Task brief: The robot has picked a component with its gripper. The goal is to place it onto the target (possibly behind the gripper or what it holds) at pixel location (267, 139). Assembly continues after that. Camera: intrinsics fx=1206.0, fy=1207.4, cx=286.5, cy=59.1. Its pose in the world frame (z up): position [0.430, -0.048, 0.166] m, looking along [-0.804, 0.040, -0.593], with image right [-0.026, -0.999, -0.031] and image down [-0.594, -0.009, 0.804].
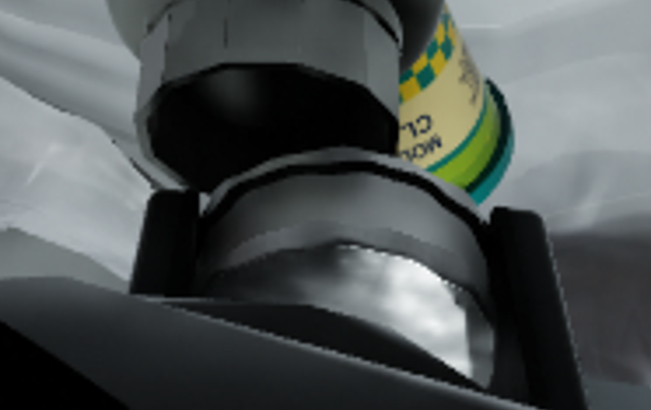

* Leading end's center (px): (340, 264)
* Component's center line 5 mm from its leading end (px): (340, 293)
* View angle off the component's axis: 46°
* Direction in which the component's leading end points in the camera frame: [0.06, -0.60, 0.80]
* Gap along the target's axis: 10.9 mm
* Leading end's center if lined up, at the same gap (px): (263, 215)
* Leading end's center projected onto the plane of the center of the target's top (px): (341, 191)
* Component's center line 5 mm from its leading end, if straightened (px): (340, 300)
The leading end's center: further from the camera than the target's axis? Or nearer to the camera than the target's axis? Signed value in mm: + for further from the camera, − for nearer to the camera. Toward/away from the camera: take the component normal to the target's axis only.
+12.3
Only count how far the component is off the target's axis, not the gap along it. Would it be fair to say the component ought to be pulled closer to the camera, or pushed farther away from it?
pulled
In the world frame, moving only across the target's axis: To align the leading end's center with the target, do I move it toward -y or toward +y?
+y
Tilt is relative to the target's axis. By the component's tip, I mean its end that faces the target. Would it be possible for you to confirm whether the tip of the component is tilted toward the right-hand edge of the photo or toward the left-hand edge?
It is tilted toward the right-hand edge.
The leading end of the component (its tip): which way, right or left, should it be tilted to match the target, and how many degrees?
Left, 2°
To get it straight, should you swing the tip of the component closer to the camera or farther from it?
closer
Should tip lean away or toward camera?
toward
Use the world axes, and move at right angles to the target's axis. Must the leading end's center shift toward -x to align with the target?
No
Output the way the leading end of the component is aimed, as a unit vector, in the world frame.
[-0.29, -0.02, -0.96]
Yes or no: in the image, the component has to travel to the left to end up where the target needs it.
Yes
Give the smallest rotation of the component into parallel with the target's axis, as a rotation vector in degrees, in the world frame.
[1, -17, 0]
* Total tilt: 17°
